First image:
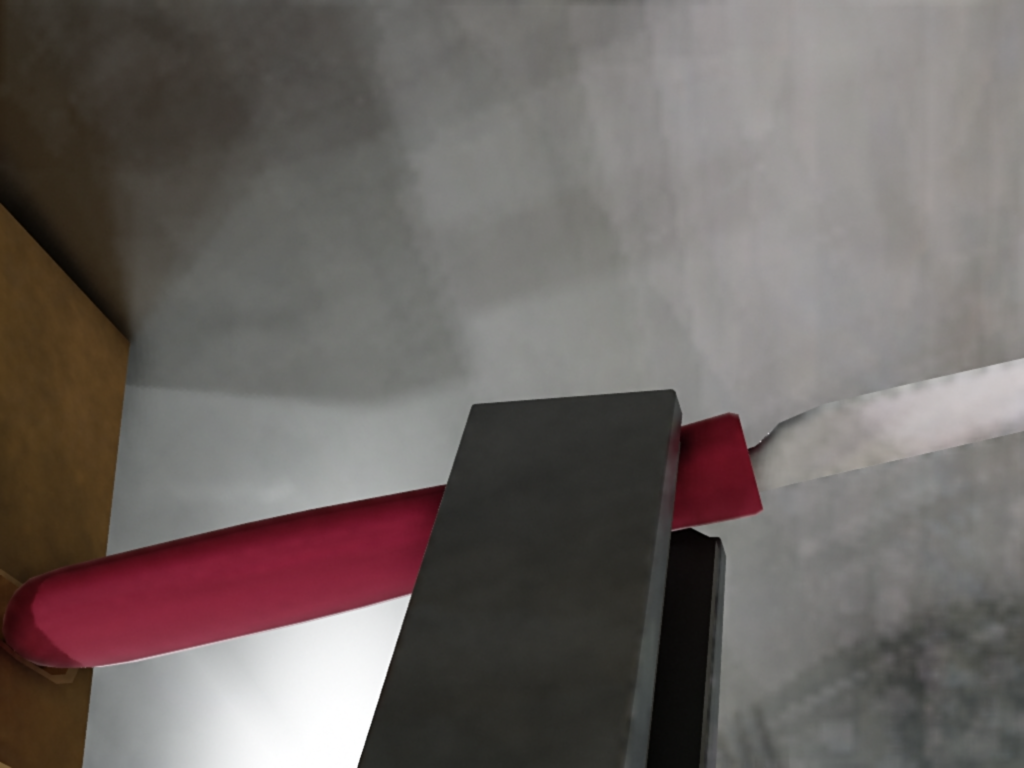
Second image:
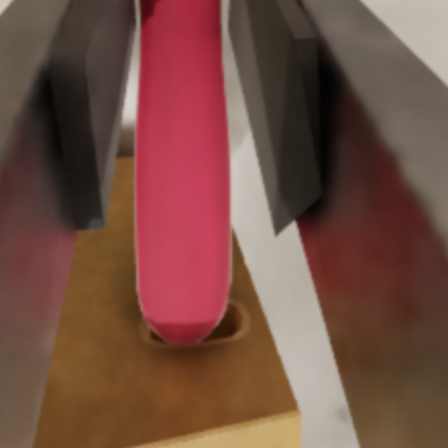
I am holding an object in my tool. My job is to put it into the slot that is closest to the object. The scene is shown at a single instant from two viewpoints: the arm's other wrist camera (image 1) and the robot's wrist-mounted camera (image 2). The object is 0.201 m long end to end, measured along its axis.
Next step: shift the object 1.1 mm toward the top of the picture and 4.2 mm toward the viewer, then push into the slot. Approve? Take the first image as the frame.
No. That move goes the wrong way. Swing the object's tail end 2° toward the top of the picture, pivoting on its leading end. Shift the object 1.1 mm toward the top of the picture and 4.2 mm away from the viewer. Then slide it straight in.
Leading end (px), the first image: x=14, y=636
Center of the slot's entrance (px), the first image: x=25, y=624
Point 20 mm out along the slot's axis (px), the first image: x=155, y=589
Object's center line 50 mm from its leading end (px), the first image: x=358, y=556
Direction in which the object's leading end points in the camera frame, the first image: [-0.95, 0.24, 0.19]
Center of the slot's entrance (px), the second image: x=195, y=321
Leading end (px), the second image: x=185, y=334
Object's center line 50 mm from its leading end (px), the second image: x=183, y=130
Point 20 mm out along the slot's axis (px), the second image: x=194, y=243
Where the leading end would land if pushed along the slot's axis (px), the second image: x=185, y=338
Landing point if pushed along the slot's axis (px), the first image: x=8, y=637
